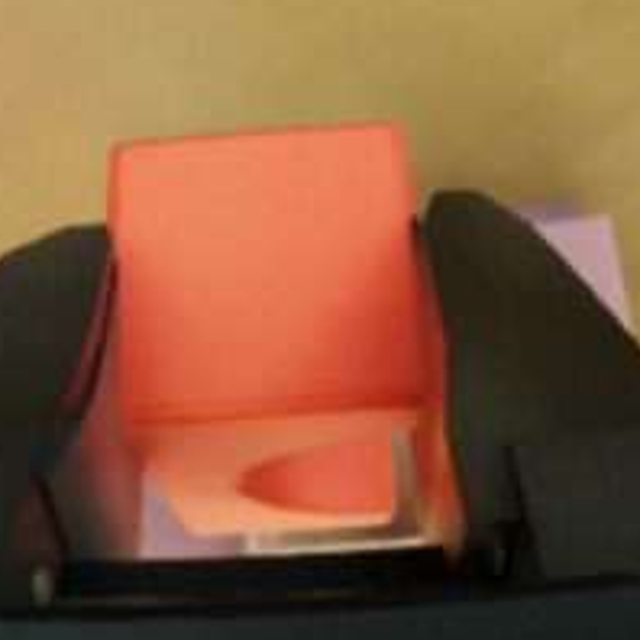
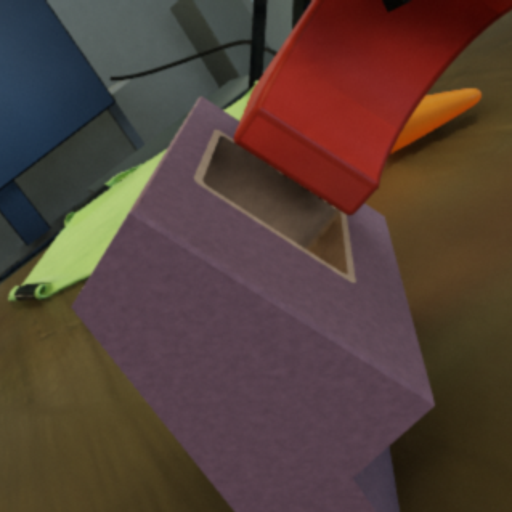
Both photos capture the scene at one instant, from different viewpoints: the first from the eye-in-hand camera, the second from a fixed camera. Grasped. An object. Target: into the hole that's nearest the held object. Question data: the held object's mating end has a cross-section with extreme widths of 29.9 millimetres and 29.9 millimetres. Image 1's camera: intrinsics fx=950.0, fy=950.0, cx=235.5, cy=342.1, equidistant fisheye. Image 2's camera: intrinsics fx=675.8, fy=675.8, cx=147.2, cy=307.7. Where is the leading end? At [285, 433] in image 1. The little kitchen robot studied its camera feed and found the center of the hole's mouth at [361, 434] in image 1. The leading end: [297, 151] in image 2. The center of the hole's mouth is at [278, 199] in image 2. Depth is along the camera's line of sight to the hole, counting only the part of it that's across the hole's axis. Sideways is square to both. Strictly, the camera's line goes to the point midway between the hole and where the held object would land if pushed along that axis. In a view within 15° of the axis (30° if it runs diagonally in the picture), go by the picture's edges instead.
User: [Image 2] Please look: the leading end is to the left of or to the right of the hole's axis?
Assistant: left
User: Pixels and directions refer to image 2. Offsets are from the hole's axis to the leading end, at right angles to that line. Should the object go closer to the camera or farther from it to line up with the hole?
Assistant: Closer
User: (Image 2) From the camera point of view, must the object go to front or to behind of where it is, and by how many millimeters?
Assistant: To front, 10 mm
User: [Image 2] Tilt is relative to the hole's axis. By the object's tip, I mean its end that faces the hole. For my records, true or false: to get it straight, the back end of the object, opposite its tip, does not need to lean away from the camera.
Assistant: False
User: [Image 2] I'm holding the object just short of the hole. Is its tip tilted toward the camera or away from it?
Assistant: Away from the camera.
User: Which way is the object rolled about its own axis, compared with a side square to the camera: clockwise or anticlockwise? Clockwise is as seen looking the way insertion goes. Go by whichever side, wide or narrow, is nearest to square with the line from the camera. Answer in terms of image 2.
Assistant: anticlockwise
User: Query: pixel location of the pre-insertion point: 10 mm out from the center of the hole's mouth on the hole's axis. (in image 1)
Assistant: [352, 415]
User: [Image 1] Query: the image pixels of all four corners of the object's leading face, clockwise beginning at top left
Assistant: [184, 347], [376, 334], [392, 525], [188, 537]
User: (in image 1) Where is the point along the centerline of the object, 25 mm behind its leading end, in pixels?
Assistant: [274, 378]
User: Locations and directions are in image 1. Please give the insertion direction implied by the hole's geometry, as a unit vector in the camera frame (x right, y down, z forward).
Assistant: [0.25, 0.35, 0.90]
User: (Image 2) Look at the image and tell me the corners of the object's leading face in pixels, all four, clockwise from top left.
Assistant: [251, 91], [354, 159], [350, 220], [229, 143]
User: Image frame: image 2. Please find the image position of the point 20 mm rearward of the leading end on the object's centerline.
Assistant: [356, 76]
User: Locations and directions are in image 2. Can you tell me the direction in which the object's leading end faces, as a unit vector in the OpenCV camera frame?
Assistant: [-0.45, 0.62, 0.64]
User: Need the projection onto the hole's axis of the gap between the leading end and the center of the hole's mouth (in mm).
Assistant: 8 mm
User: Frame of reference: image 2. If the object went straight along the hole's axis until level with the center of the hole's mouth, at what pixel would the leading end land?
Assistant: [276, 180]
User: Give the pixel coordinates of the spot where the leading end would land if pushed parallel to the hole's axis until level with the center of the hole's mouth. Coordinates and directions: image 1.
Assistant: [295, 447]
